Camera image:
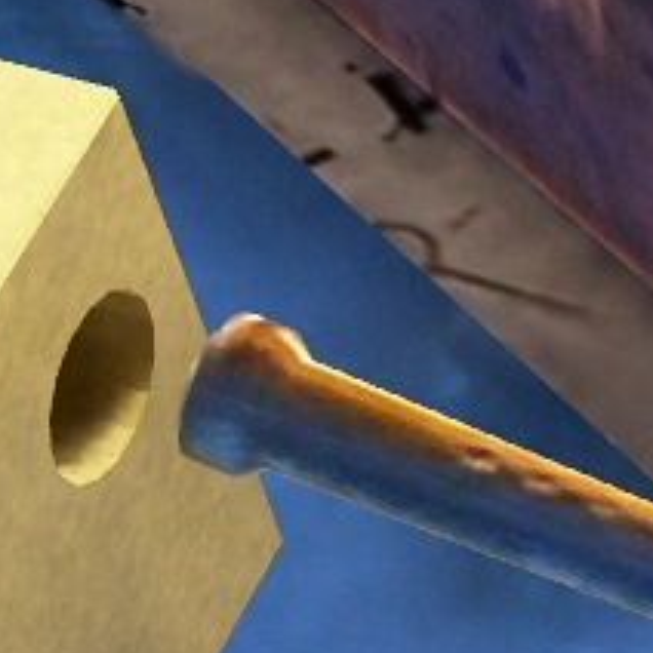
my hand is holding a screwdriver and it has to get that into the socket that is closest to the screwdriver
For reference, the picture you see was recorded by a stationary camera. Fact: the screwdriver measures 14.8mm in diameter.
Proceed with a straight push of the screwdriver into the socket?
Not yet. Swing the screwdriver's rear end 6° toward the top of the picture and 9° nearer to the camera, pivoting on its leading end. Shift the screwdriver 3 mm toward the bottom of the picture and 5 mm nearer to the camera. Then slide it straight in.
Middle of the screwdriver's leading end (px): (204, 380)
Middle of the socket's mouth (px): (103, 386)
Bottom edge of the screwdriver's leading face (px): (174, 455)
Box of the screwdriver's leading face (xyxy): [166, 305, 240, 455]
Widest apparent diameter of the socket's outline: 205 px
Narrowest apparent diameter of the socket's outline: 93 px
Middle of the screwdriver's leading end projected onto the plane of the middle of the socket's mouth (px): (133, 360)
